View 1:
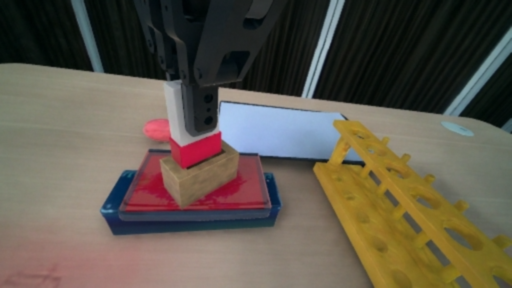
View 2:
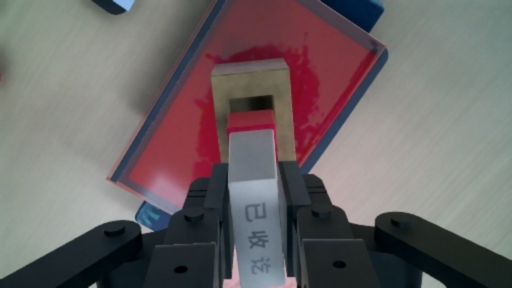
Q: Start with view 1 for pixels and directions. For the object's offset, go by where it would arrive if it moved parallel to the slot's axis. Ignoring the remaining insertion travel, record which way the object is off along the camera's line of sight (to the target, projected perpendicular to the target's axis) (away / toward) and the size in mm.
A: Toward, 2.0 mm
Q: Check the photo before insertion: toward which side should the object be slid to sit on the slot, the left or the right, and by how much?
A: The right, 3.6 mm
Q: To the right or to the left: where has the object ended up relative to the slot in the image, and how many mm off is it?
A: To the left, 3.6 mm
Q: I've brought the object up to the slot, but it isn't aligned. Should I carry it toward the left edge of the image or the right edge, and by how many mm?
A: The right edge, 3.6 mm
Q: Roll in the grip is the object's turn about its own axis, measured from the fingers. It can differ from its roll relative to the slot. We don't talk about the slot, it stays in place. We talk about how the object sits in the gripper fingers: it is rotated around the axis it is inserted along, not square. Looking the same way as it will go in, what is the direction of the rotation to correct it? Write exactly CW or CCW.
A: CW
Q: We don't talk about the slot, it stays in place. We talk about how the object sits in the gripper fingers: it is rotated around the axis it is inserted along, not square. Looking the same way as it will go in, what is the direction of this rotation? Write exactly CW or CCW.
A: CCW
